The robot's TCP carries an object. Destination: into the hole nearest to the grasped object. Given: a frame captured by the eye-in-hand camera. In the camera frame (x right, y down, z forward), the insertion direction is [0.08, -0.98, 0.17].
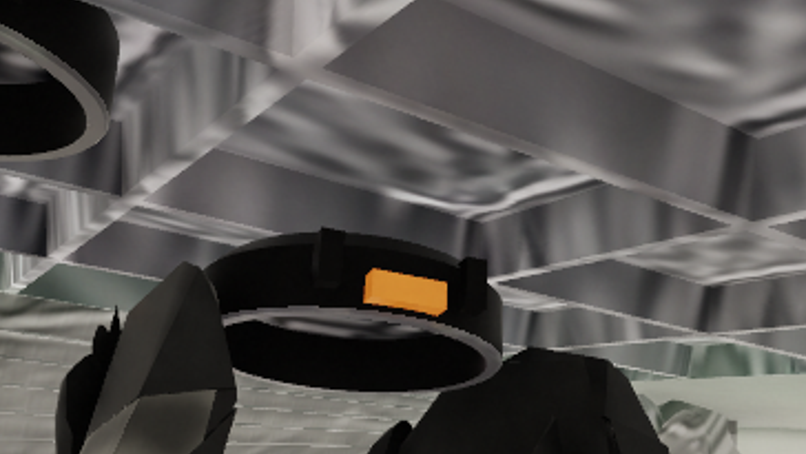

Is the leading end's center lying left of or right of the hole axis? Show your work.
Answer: Leading end at (351, 285), hole at (422, 212)
Gap along the axis ≈ 9.5 mm
Pushed straight in, it lands at (356, 227)
Its miss has a component of 63.6 px left
Scale that way ≈ 6.61 px/mm
Offset = 63.6 / 6.61 = 9.6 mm
So: left
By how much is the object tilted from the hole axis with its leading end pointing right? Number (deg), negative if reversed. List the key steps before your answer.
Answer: Leading end at (351, 285)
10 mm back along its center line: (346, 347)
If it were straight, that would be at (345, 349)
The difference has a component of 1.0 px right
At about 6.53 px/mm, that's 1.0 / 6.53 = 0.2 mm
Its back end leans asin(0.2 / 10) = 1° that way, so its leading end points left
So: -1
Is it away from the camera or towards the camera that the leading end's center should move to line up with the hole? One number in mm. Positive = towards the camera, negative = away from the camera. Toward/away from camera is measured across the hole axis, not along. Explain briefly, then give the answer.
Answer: Leading end at (351, 285), hole at (422, 212)
Gap along the axis ≈ 9.5 mm
Pushed straight in, it lands at (356, 227)
Its miss has a component of 20.3 px away from the camera
Scale that way ≈ 1.88 px/mm
Offset = 20.3 / 1.88 = 10.8 mm
So: 10.8
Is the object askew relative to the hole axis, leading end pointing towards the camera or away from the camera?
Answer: away
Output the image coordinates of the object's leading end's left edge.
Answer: (210, 275)
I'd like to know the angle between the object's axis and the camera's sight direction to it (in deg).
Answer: 70
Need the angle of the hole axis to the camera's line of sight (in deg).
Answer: 73
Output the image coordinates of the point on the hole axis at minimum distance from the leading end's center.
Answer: (417, 275)
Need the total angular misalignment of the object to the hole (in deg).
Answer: 8
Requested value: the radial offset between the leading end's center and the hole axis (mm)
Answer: 14.4
